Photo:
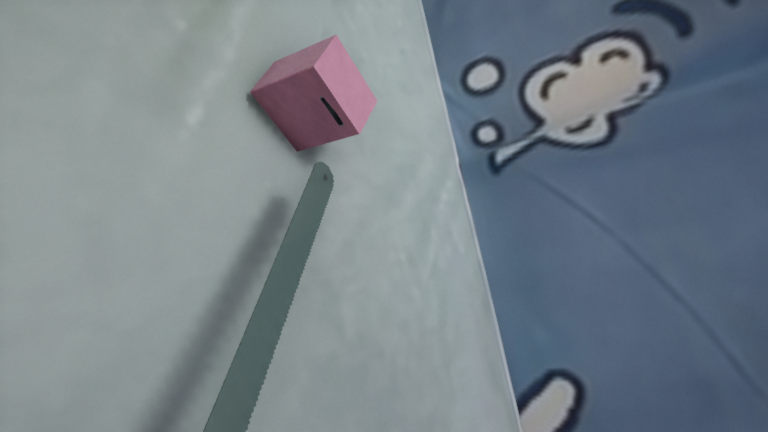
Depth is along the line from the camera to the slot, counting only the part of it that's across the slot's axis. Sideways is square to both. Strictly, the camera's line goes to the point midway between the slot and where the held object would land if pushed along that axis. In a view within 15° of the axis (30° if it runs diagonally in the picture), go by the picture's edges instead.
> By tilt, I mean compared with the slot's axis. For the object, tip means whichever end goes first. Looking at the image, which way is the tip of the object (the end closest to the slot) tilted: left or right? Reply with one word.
left

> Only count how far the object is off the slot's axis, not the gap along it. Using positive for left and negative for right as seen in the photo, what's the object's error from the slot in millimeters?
-9.0 mm

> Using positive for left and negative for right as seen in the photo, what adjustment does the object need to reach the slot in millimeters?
+9.0 mm

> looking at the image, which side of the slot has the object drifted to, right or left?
right

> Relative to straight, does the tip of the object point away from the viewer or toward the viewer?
away

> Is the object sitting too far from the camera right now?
Yes
